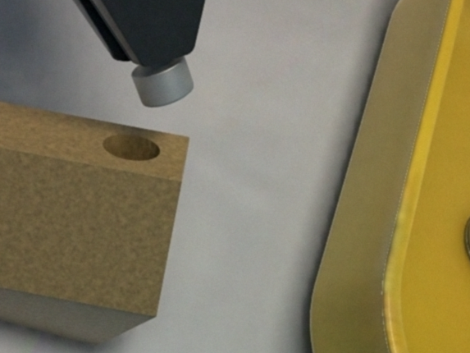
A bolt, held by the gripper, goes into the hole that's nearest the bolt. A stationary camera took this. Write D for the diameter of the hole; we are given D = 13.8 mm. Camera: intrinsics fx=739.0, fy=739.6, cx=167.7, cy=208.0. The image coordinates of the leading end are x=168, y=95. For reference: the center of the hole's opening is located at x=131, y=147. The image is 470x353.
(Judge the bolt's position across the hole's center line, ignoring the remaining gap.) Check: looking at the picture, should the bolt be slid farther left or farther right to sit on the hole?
Farther left
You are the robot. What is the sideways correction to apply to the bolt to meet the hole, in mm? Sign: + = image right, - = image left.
-6.7 mm
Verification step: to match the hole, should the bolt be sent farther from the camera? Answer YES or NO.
NO
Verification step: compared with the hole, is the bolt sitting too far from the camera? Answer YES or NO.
YES
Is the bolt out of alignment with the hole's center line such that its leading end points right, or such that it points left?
Right
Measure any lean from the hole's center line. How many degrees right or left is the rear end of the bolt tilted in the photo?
28° left.
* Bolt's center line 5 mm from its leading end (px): x=161, y=76
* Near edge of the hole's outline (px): x=128, y=160
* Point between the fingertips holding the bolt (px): x=151, y=56
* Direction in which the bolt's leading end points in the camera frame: [0.33, 0.82, 0.46]
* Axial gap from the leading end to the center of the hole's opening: 13.3 mm
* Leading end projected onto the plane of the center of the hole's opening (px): x=159, y=146
